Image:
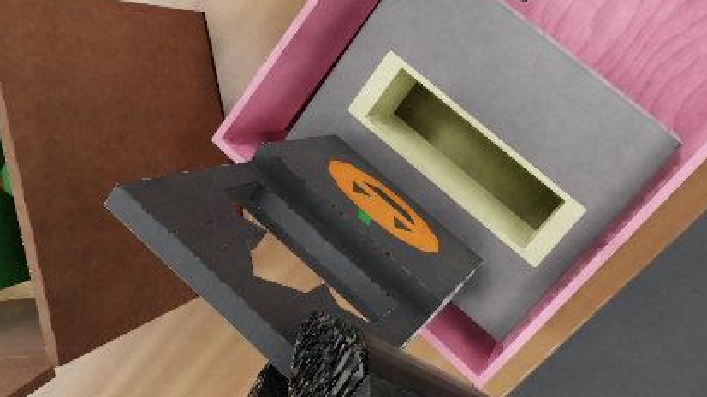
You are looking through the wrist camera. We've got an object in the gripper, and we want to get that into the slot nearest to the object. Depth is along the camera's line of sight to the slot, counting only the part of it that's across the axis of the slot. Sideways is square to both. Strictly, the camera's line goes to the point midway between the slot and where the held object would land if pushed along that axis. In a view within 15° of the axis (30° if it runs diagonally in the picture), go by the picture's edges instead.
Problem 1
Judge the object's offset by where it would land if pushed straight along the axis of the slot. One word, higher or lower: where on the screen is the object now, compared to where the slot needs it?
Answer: lower

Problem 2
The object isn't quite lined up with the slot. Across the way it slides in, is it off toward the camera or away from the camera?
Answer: away

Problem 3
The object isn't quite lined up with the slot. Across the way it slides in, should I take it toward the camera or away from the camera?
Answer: toward

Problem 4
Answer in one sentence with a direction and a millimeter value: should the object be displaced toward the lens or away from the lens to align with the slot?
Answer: It should be displaced 29 mm toward the lens.
